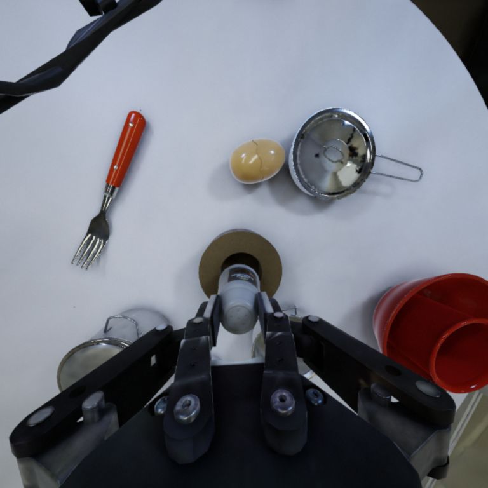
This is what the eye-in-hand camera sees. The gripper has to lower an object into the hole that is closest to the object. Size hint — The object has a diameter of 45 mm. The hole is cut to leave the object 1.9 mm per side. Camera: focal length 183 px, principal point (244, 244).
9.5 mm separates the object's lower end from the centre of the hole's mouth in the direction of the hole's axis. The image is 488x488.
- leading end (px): (239, 283)
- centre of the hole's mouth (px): (241, 273)
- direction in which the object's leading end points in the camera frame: [-0.02, -0.14, 0.99]
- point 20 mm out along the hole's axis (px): (242, 279)
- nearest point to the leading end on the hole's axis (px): (241, 275)
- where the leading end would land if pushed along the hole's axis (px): (238, 280)
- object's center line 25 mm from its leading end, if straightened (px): (240, 292)

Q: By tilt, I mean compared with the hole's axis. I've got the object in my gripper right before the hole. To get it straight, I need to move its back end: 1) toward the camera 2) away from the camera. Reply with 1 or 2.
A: 2

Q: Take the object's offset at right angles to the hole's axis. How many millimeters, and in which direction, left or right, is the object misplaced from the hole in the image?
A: 4 mm, left

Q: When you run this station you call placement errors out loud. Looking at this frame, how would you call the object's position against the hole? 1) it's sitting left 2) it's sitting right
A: 1

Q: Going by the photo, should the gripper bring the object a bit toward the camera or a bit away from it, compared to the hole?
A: A bit toward the camera, 8 mm.
